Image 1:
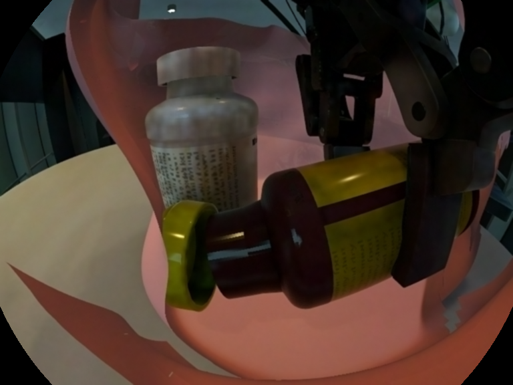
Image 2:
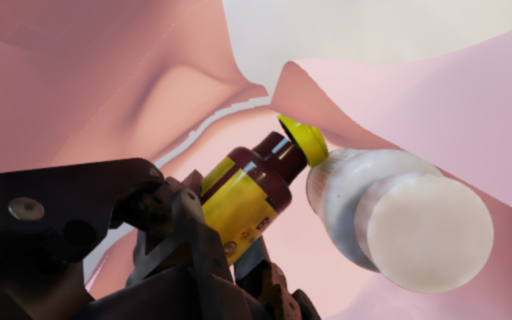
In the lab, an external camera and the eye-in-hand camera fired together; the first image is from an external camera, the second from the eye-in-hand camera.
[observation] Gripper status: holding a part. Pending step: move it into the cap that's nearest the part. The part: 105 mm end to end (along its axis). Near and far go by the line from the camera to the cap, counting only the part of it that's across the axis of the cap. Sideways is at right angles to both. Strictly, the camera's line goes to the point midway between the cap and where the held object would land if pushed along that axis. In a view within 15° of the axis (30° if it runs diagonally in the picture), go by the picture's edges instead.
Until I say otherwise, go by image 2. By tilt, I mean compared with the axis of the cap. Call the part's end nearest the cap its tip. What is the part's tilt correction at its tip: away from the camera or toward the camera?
The tip needs 13° toward the camera.
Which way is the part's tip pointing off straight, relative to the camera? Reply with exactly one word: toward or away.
away
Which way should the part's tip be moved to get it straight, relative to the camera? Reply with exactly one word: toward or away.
toward
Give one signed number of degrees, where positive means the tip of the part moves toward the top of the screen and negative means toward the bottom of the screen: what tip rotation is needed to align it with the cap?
-12
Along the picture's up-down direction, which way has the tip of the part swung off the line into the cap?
Upward
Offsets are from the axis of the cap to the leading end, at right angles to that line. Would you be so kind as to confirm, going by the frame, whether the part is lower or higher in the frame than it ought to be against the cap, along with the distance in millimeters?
Lower, 1.7 mm
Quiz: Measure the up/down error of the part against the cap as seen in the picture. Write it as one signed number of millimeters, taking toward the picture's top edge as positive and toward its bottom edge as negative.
-1.7 mm
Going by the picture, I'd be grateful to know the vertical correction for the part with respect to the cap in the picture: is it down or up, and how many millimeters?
Up, 1.7 mm
